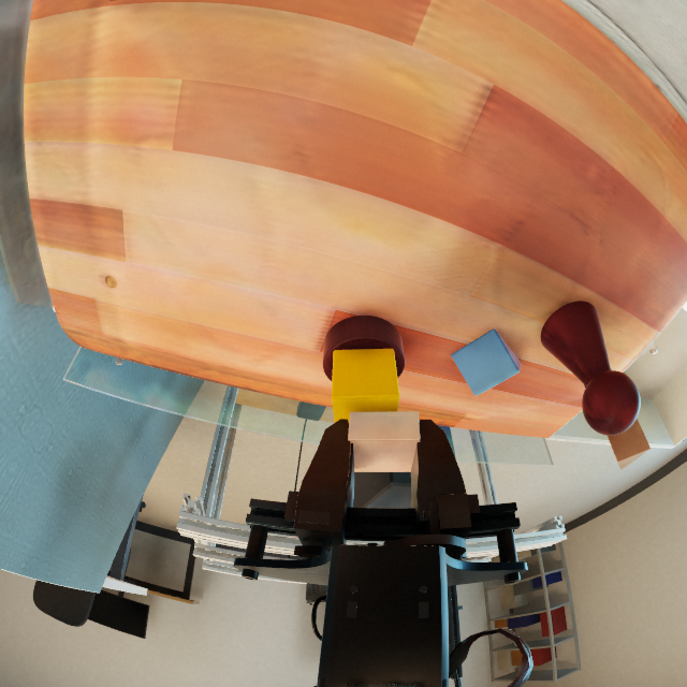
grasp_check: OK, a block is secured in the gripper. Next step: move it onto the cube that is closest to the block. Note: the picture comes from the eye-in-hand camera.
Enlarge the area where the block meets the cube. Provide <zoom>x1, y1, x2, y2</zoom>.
<zoom>300, 340, 500, 540</zoom>
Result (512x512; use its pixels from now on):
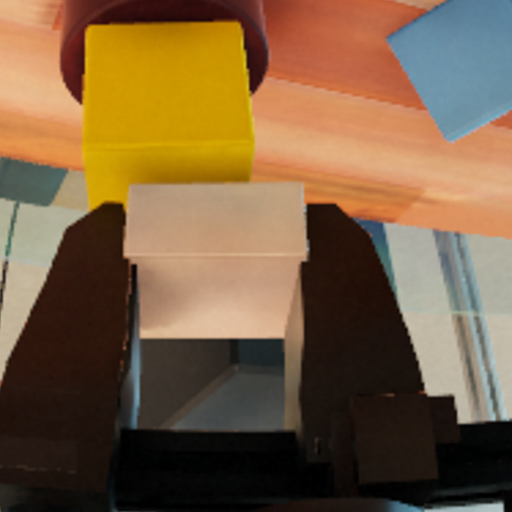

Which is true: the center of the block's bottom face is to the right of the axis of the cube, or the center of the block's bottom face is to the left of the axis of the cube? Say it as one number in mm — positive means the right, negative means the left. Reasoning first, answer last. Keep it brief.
Leading end at [215, 230], cube at [168, 195]
Gap along the axis ≈ 4.6 mm
Pushed straight on, it lands at [214, 207]
Its miss has a component of 44.9 px to the right
Scale that way ≈ 5.72 px/mm
Offset = 44.9 / 5.72 = 7.8 mm
So: 7.8

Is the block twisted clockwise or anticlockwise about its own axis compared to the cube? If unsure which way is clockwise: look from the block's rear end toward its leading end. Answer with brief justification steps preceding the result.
Across its leading end, its midline runs from [134, 230] to [296, 228]
Matched to the cube, that would run from [134, 228] to [296, 230]
So it's rolled about 3° anticlockwise
So: Anticlockwise

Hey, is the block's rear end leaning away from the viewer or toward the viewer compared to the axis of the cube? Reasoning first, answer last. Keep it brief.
If it were straight, the block would be seen about 59° from end-on
It's seen about 56° from end-on
Its rear end leans 59 - 56 = 3° toward the viewer, so its leading end points away from the viewer
So: Toward

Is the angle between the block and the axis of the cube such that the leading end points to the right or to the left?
Right

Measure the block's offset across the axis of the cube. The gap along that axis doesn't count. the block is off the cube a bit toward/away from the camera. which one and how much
away, 5.0 mm

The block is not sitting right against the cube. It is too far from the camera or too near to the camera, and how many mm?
Too far from the camera, by 5.0 mm.

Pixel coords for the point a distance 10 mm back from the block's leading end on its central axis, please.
[215, 279]

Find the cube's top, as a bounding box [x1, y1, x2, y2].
[79, 143, 257, 238]

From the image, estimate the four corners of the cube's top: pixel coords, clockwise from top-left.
[79, 148], [257, 143], [244, 234], [91, 238]

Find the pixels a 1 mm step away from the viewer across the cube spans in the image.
3.2

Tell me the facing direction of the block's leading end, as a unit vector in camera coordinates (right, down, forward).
[0.07, -0.67, 0.74]

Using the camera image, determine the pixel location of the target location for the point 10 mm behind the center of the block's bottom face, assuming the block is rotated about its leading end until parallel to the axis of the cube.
[219, 280]
